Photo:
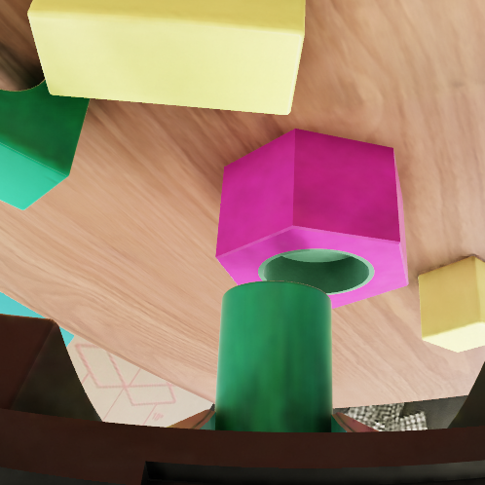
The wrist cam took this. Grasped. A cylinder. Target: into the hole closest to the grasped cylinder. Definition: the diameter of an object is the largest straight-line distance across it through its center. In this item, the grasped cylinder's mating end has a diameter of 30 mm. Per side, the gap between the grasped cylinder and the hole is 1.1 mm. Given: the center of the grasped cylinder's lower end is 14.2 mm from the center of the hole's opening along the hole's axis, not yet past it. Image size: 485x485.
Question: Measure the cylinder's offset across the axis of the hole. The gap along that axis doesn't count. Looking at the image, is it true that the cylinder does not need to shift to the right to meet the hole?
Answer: No
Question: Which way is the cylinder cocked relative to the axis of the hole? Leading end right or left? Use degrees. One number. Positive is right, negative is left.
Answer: 0
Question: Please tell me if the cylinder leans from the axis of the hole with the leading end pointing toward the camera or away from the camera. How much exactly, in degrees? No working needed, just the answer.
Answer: 0°
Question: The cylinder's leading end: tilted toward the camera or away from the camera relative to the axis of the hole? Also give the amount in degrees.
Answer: 0°
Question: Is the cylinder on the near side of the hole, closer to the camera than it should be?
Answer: Yes
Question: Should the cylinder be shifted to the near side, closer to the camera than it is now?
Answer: No
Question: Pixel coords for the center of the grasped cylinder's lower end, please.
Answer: (276, 300)
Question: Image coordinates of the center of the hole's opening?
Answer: (316, 274)
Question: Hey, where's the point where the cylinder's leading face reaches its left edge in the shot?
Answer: (222, 298)
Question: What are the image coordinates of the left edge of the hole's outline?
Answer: (262, 272)
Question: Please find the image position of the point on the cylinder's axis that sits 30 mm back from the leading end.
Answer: (273, 407)
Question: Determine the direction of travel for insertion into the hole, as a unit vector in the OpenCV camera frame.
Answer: [0.03, -0.80, 0.60]
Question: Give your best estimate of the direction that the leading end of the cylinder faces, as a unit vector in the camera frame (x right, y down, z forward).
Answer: [0.02, -0.81, 0.59]
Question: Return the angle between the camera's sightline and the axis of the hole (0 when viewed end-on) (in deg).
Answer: 66°
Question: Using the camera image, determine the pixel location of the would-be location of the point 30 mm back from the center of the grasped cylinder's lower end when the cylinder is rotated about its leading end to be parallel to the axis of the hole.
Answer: (272, 407)
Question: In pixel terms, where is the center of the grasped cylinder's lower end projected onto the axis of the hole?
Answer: (315, 318)
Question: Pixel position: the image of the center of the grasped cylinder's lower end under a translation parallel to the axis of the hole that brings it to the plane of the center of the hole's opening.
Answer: (278, 253)
